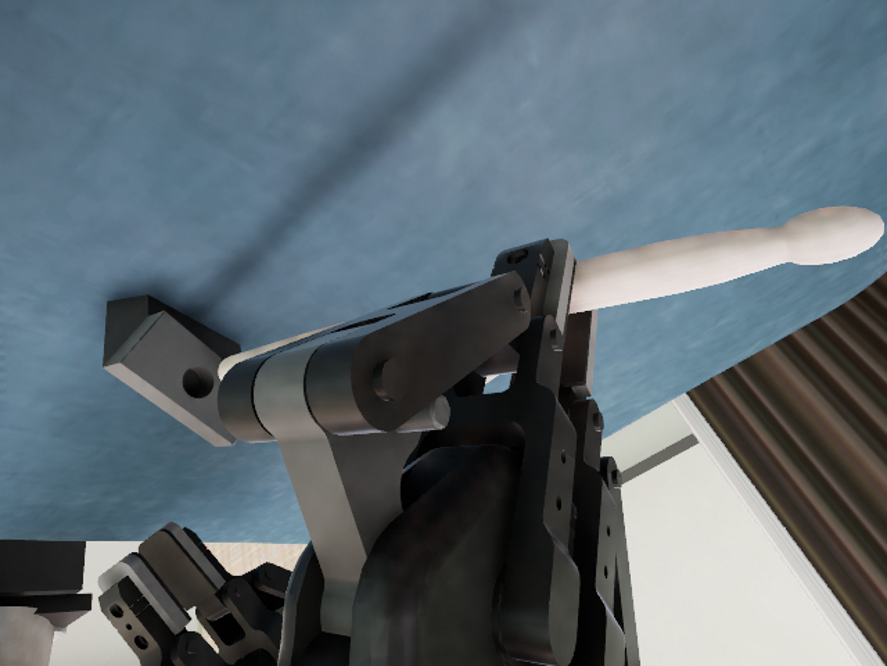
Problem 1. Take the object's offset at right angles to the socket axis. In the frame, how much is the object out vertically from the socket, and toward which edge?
1.4 mm, toward the top edge
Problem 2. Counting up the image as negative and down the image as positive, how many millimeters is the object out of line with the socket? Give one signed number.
-1.4 mm
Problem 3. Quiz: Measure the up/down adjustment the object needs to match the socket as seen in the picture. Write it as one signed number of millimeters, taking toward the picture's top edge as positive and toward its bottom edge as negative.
-1.4 mm
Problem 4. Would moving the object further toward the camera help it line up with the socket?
Yes
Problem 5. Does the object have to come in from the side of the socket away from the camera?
Yes
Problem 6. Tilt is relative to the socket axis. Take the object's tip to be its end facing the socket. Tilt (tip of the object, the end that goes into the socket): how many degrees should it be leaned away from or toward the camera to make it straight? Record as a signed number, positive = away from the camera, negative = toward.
2°
